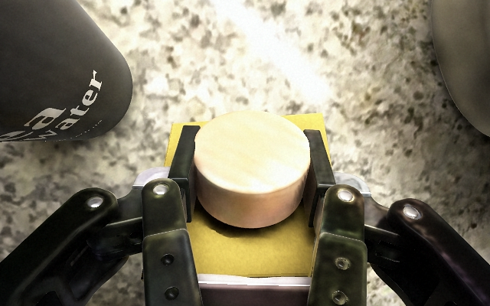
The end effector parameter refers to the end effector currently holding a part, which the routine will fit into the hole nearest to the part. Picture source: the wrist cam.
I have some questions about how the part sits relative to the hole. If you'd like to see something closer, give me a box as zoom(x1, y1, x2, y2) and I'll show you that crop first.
zoom(110, 66, 350, 306)
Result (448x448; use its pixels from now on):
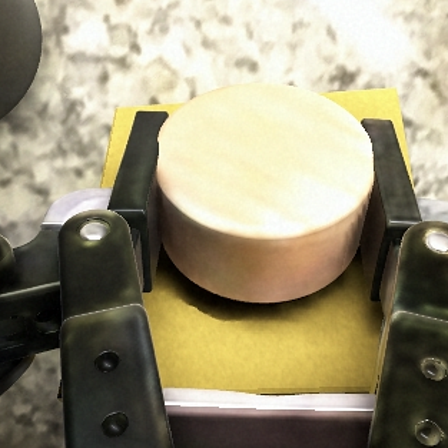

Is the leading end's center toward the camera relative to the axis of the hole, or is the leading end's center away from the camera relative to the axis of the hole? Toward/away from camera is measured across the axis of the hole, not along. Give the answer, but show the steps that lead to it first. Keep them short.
Leading end at [260, 219], hole at [266, 213]
Gap along the axis ≈ 6.7 mm
Pushed straight in, it lands at [263, 234]
Its miss has a component of 19.6 px toward the camera
Scale that way ≈ 3.46 px/mm
Offset = 19.6 / 3.46 = 5.7 mm
So: toward

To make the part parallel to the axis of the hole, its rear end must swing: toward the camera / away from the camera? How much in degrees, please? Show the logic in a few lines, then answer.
If it were straight, the part would be seen about 33° from end-on
It's seen about 41° from end-on
Its rear end leans 41 - 33 = 8° away from the camera, so its leading end points toward the camera
So: toward, 8°

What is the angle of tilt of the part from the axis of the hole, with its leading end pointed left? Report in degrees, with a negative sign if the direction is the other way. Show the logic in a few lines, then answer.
Leading end at [260, 219]
20 mm back along its center line: [263, 157]
If it were straight, that would be at [249, 167]
The difference has a component of 16.1 px right
At about 4.78 px/mm, that's 16.1 / 4.78 = 3.4 mm
Its rear end leans asin(3.4 / 20) = 10° that way, so its leading end points left
So: 10

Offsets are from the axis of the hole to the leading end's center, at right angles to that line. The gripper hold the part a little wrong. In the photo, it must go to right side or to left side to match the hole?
Right side

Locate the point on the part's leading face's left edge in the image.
[159, 227]

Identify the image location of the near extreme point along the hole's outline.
[283, 303]

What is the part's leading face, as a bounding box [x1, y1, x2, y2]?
[159, 151, 360, 305]

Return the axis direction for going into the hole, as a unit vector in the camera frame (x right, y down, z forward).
[0.12, 0.61, 0.78]

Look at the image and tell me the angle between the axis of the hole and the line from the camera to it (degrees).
34°

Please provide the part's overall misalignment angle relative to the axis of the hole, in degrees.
12°
